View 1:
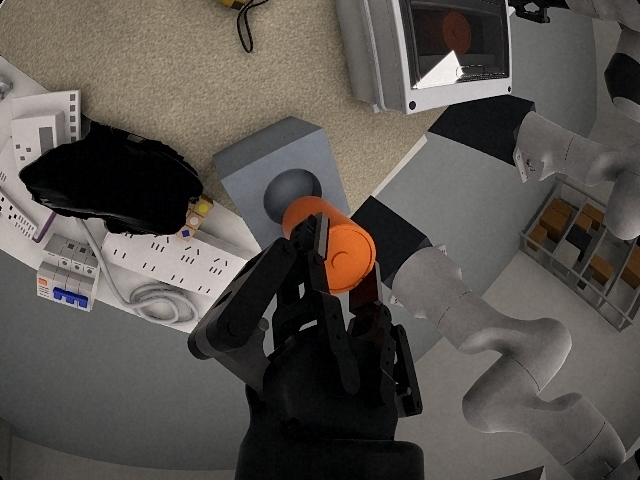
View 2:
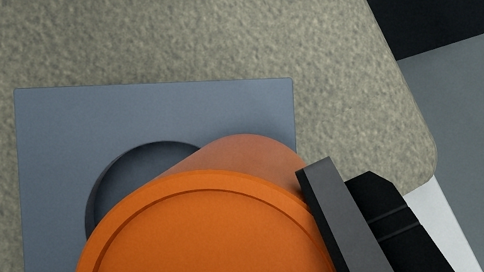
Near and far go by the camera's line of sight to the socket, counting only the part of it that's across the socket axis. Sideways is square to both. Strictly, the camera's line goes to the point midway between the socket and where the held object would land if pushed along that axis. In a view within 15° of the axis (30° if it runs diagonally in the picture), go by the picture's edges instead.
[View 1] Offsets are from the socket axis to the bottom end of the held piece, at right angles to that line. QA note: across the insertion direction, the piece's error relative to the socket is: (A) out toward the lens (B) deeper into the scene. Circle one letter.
B
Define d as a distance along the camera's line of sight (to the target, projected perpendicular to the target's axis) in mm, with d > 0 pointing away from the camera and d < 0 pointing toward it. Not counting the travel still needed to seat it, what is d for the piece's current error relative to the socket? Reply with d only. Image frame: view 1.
25.8
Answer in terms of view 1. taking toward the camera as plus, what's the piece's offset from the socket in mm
-25.8 mm
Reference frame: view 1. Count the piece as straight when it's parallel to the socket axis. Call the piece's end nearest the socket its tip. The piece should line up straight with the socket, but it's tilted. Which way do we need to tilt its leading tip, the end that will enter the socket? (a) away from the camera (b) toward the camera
b
